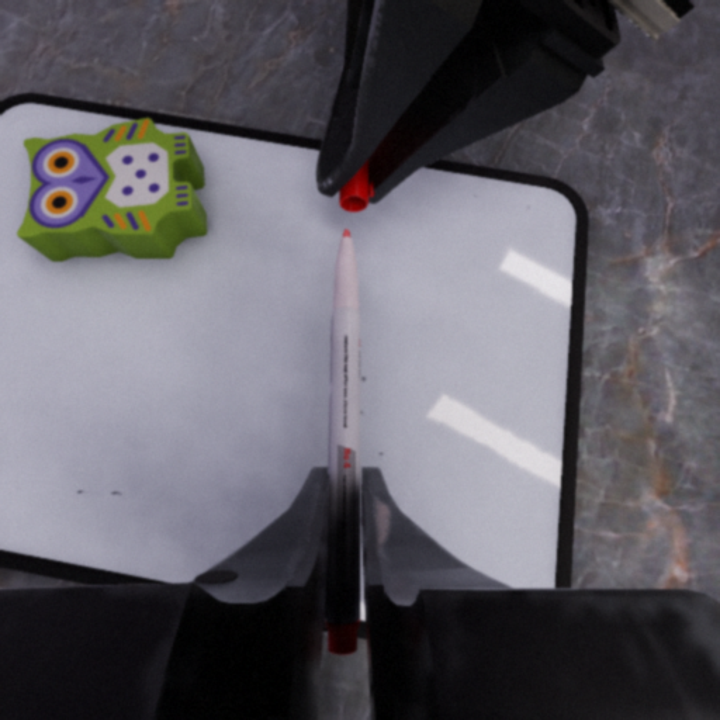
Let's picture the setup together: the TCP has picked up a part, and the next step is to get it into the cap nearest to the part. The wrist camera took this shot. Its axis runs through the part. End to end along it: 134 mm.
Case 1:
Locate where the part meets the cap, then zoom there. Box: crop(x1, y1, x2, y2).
crop(260, 180, 410, 330)
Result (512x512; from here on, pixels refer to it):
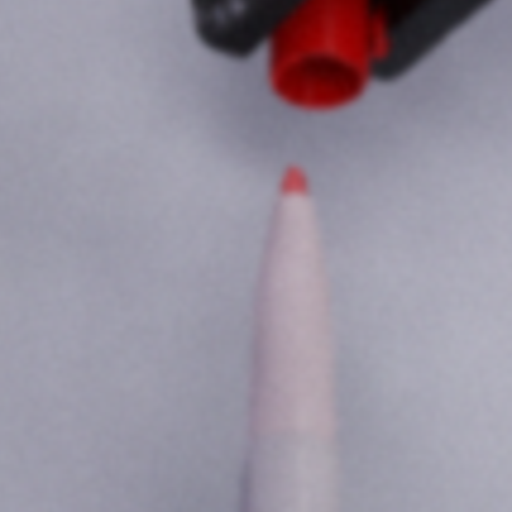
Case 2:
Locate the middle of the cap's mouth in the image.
(319, 81)
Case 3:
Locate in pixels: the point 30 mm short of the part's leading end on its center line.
(292, 427)
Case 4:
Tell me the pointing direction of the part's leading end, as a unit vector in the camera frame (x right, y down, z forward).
[0.00, -0.96, 0.29]
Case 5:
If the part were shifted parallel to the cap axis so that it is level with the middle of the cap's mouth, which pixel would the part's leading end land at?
(294, 100)
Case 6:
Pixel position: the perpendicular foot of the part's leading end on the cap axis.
(319, 150)
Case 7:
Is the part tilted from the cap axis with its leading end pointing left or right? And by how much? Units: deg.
0 degrees
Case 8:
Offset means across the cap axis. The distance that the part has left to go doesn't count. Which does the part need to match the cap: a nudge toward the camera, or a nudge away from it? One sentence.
It needs a nudge toward the camera.
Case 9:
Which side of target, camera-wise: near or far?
Far.
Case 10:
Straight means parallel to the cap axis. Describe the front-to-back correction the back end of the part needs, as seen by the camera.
Leaning away from the camera
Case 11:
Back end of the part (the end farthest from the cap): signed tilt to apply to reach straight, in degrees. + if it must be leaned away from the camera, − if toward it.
2°
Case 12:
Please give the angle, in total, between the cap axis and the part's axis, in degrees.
3 degrees
